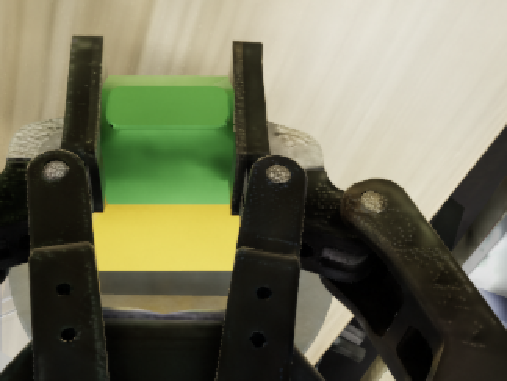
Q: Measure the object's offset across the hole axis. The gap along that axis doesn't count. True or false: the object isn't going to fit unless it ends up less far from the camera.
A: True
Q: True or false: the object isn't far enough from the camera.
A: False
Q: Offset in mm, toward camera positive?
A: -2.9 mm
